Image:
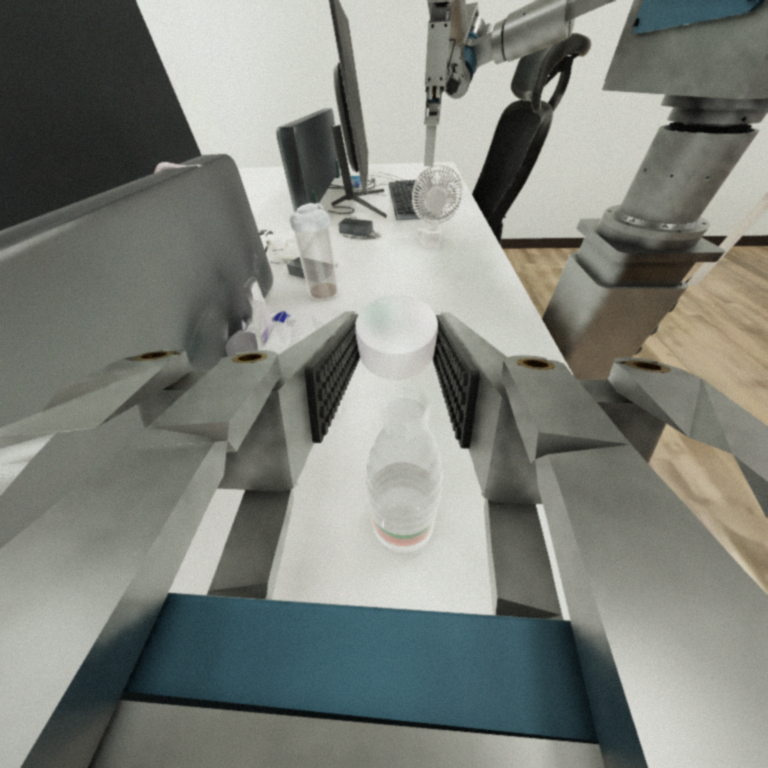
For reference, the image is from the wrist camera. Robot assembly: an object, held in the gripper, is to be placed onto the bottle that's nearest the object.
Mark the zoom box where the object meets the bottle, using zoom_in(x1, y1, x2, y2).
zoom_in(280, 260, 480, 460)
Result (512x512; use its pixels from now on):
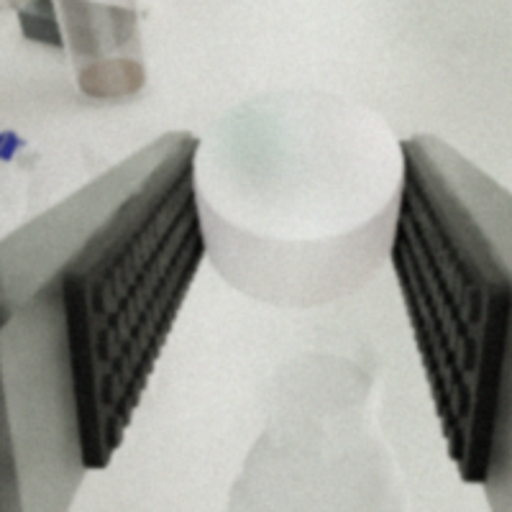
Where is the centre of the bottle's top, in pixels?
[319, 367]
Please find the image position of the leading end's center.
[297, 234]
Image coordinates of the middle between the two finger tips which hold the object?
[299, 196]
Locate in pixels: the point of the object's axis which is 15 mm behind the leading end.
[297, 174]
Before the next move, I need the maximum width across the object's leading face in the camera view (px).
186 px
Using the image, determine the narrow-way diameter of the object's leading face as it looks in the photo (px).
146 px
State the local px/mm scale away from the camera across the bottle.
3.7
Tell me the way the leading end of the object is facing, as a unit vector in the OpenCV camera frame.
[0.03, 0.54, 0.84]
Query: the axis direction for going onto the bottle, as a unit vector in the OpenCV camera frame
[0.03, 0.68, 0.73]
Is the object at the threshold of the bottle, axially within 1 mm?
No
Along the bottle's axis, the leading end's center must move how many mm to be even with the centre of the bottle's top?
36.6 mm
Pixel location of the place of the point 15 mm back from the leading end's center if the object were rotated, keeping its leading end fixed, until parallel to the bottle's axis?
[297, 162]
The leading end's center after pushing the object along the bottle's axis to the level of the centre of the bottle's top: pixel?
[297, 366]
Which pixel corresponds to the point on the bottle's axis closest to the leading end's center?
[324, 234]
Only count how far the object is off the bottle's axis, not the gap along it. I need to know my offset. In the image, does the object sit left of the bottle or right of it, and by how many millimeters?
Left of it, 4.6 mm
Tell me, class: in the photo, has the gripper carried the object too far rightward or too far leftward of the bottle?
It has carried it too far leftward.
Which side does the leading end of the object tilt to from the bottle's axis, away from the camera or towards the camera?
Away
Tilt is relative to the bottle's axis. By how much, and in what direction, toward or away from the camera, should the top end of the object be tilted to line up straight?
10.7° away from the camera
